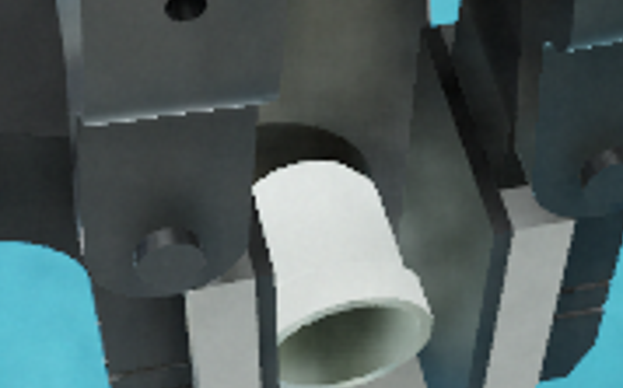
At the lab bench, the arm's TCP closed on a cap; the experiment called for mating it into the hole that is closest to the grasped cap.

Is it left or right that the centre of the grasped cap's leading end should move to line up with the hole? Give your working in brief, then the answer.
Leading end at x=300, y=197, hole at x=268, y=192
Gap along the axis ≈ 4.0 mm
Pushed straight in, it lands at x=295, y=165
Its miss has a component of 30.6 px right
Scale that way ≈ 10.19 px/mm
Offset = 30.6 / 10.19 = 3.0 mm
Final answer: left
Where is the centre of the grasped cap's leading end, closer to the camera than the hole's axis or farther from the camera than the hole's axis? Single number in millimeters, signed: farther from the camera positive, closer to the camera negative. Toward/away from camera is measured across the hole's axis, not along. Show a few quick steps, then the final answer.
Leading end at x=300, y=197, hole at x=268, y=192
Gap along the axis ≈ 4.0 mm
Pushed straight in, it lands at x=295, y=165
Its miss has a component of 23.0 px closer to the camera
Scale that way ≈ 6.39 px/mm
Offset = 23.0 / 6.39 = 3.6 mm
Final answer: -3.6
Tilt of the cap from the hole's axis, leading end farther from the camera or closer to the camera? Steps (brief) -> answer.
If it were straight, the cap would be seen about 52° from end-on
It's seen about 59° from end-on
Its back end leans 59 - 52 = 7° farther from the camera, so its leading end points closer to the camera
Final answer: closer
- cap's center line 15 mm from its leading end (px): x=339, y=330
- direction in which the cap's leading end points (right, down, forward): [-0.25, -0.83, 0.49]
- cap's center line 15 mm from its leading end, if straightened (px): x=321, y=324
